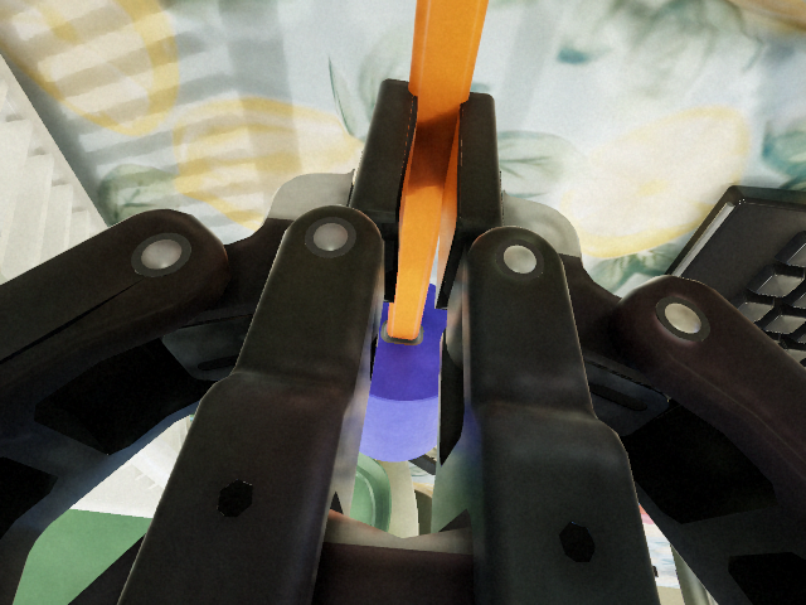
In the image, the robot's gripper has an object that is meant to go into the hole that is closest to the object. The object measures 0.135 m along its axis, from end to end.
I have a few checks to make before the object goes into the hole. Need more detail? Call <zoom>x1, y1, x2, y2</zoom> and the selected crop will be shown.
<zoom>320, 270, 460, 410</zoom>
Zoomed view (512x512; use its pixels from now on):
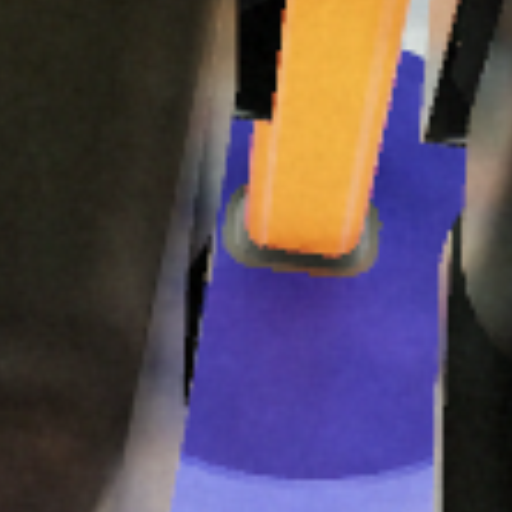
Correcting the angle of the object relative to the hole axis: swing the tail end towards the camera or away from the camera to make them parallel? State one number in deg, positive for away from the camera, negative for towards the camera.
+5
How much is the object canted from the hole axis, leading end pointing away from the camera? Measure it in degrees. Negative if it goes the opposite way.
+5
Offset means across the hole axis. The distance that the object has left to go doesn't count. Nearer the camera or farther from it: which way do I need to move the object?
Farther from it.
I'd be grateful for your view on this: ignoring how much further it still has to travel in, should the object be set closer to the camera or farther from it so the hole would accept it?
farther
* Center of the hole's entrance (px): (302, 227)
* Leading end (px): (302, 229)
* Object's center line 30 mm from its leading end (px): (331, 37)
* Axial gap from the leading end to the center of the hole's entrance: 1.8 mm
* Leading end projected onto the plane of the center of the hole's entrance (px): (301, 240)
